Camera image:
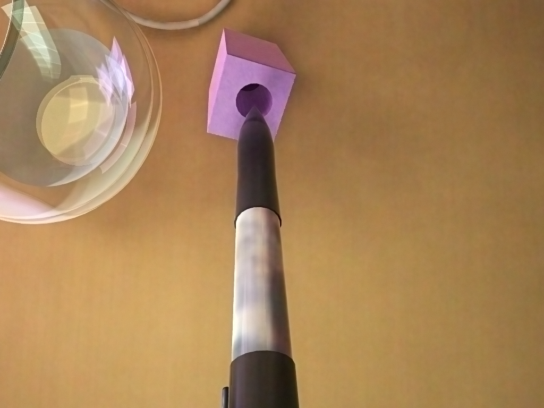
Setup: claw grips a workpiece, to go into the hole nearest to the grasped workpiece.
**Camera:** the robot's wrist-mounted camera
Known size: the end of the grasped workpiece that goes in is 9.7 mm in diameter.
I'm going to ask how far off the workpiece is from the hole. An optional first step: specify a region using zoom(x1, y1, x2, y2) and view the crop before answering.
zoom(210, 50, 310, 150)
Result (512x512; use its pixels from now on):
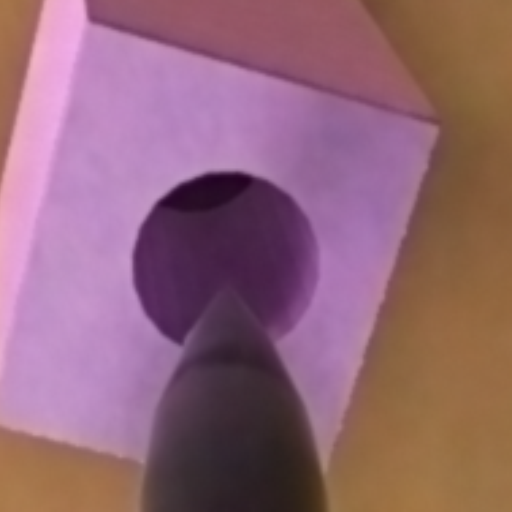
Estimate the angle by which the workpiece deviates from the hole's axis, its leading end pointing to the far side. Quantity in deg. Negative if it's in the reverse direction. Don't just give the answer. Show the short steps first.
If it were straight, the workpiece would be seen about 18° from end-on
It's seen about 27° from end-on
Its rear end leans 27 - 18 = 9° to the far side, so its leading end points to the near side
Answer: -9
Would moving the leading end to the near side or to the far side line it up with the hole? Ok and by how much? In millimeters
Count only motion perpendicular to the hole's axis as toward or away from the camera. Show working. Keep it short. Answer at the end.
Leading end at (227, 301), hole at (226, 266)
Gap along the axis ≈ 6.2 mm
Pushed straight in, it lands at (219, 268)
Its miss has a component of 0.3 px to the far side
Scale that way ≈ 16.17 px/mm
Offset = 0.3 / 16.17 = 0.0 mm
Answer: 0.0 mm
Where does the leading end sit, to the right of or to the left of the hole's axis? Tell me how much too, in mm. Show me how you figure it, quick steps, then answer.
Leading end at (227, 301), hole at (226, 266)
Gap along the axis ≈ 6.2 mm
Pushed straight in, it lands at (219, 268)
Its miss has a component of 7.6 px left
Scale that way ≈ 16.4 px/mm
Offset = 7.6 / 16.4 = 0.5 mm
Answer: Left, 0.5 mm
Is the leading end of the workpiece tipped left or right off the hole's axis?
Right
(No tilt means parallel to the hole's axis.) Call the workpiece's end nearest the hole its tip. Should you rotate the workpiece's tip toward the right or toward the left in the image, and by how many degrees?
Toward the left, 6°
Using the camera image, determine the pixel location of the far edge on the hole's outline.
(249, 354)
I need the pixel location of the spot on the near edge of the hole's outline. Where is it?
(202, 174)
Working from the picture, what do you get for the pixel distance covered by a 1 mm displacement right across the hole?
16.4
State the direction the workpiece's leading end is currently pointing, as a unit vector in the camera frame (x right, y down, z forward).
[-0.05, -0.64, 0.76]
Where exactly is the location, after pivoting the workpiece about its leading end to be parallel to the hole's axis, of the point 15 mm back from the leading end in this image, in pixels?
(249, 391)
